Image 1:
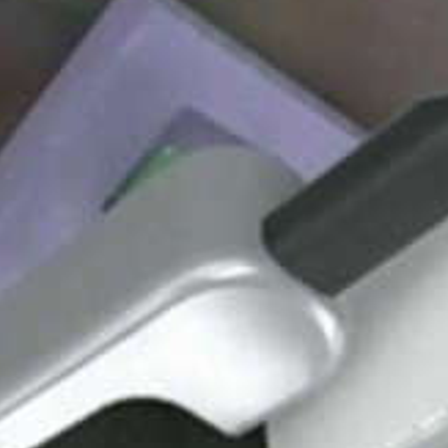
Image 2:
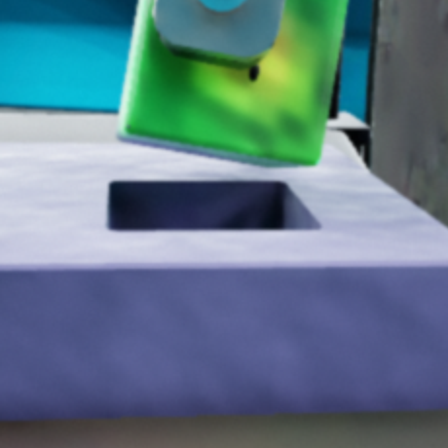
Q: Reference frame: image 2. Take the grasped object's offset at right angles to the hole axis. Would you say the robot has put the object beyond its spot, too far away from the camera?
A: Yes
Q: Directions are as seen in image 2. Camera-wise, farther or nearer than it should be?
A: Farther
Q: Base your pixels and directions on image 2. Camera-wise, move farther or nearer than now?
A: Nearer
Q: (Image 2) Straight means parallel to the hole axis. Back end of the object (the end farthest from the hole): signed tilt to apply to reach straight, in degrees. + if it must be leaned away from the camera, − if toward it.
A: -14°
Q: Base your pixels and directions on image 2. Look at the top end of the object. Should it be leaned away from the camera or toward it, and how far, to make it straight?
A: Toward the camera, 14 degrees
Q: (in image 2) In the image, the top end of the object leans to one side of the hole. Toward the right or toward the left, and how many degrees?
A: Toward the right, 8°
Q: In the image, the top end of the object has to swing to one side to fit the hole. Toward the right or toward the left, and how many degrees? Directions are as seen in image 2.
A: Toward the left, 8°
